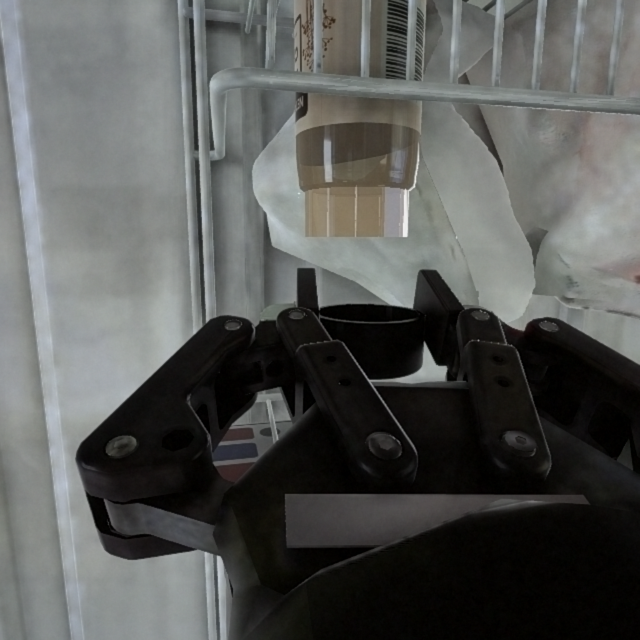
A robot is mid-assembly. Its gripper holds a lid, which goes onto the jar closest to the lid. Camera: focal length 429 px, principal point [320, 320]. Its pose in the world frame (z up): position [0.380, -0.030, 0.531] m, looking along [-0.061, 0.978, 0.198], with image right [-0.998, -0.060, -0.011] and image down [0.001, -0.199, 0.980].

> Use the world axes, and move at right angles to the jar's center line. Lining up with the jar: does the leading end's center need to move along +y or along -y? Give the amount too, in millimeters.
Unclear from this view: somewhere between 4.0 mm -y and 7.0 mm +y. I'd look again from closer, or from another side.
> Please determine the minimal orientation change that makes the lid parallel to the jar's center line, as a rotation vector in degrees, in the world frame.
[0, 0, 0]
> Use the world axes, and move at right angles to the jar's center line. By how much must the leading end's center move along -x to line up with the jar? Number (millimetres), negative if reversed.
-5.2
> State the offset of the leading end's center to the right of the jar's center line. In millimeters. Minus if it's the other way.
5.4
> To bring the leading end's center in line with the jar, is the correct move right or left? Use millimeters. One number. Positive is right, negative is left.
-5.4
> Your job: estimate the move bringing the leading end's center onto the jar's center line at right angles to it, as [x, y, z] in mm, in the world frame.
[5.2, 1.7, 0.0]
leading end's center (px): [367, 312]
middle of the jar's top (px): [355, 237]
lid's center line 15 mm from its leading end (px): [366, 349]
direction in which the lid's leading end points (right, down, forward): [0.01, -0.98, -0.19]
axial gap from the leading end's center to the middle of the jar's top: 28.2 mm
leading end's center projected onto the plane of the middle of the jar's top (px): [369, 237]
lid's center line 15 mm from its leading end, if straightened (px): [366, 349]
